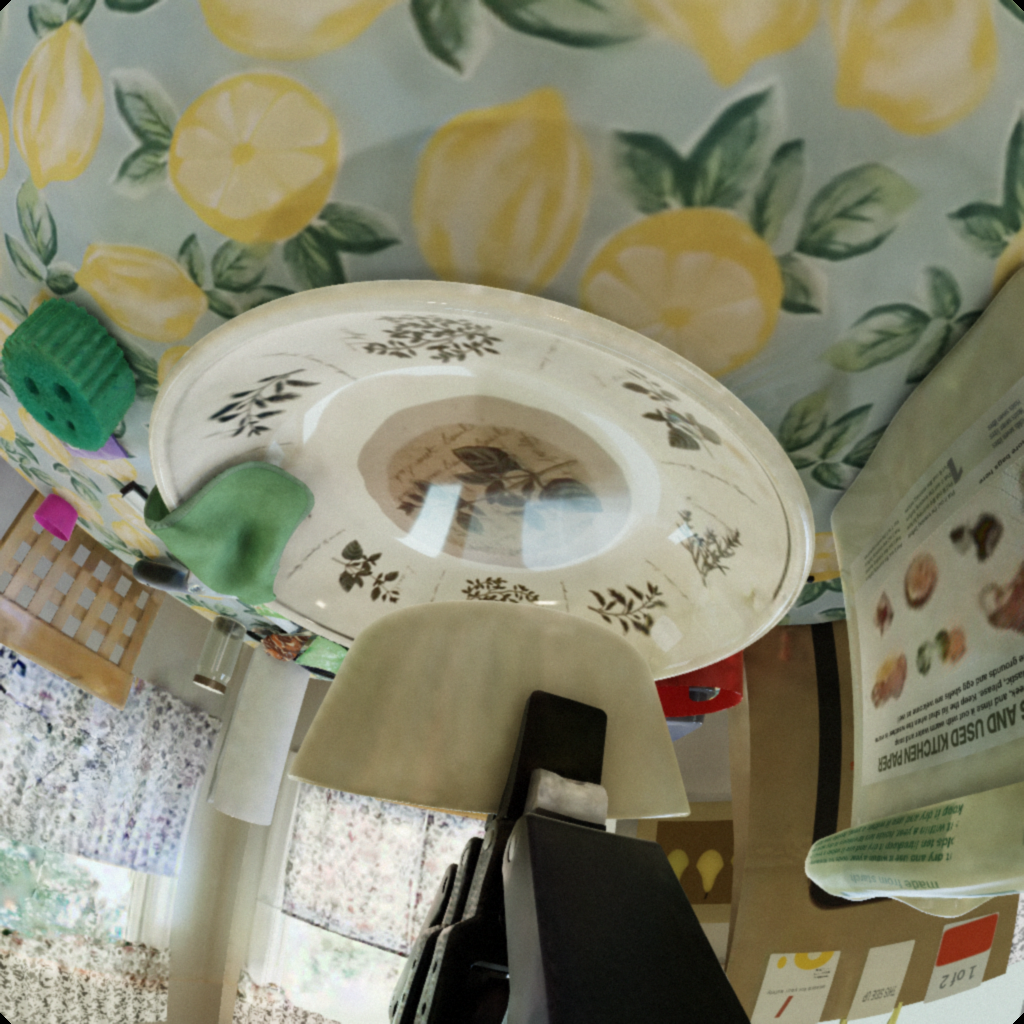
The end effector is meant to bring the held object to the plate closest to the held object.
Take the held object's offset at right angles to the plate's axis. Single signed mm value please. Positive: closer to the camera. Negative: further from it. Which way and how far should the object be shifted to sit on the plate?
-32
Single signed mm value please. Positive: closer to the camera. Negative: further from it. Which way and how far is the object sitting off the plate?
32
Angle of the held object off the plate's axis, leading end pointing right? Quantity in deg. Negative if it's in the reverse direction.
-3
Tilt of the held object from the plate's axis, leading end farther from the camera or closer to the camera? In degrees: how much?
1° farther
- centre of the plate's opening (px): (455,594)
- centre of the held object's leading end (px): (502,650)
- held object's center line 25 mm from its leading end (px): (496,709)
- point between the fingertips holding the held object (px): (560,712)
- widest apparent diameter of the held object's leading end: 252 px
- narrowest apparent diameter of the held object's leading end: 85 px
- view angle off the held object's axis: 71°
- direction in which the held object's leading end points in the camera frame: [0.08, -0.81, 0.58]
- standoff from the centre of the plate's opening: 36 mm
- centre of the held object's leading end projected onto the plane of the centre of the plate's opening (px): (514,575)
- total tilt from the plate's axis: 3°
